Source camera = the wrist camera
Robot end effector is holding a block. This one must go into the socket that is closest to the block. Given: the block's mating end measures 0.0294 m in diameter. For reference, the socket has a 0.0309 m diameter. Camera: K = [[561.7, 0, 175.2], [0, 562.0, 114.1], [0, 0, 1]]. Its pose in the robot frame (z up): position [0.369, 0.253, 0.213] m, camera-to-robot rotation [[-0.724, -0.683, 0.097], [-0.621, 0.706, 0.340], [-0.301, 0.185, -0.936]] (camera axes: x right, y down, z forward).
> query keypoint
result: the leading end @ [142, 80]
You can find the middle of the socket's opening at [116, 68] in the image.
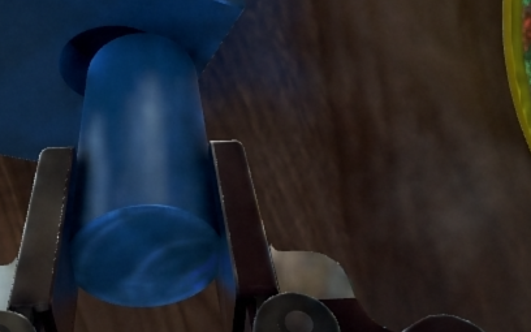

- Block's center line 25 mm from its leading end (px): [143, 140]
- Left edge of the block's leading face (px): [86, 79]
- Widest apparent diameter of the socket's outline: 114 px
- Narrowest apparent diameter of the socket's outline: 78 px
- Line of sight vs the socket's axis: 47 degrees
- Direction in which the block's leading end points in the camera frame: [-0.06, -0.61, 0.79]
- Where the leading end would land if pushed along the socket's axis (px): [142, 69]

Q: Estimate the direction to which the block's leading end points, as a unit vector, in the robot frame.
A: [0.53, -0.12, -0.84]

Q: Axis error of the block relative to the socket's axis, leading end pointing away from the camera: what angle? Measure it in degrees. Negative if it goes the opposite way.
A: 14

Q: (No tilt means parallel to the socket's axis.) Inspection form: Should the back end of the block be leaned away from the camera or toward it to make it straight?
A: The back end should be leaned 14° away from the camera.

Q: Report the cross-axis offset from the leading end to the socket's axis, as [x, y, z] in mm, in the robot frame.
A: [5.1, 3.8, 2.8]

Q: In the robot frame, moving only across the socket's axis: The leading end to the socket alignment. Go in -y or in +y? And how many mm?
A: 3.8 mm +y

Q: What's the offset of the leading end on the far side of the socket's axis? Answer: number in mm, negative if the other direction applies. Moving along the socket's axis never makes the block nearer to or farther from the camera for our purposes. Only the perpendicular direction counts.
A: 0.3

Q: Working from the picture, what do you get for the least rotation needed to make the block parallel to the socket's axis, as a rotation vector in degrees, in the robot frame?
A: [-10, -8, -5]
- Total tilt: 14 degrees
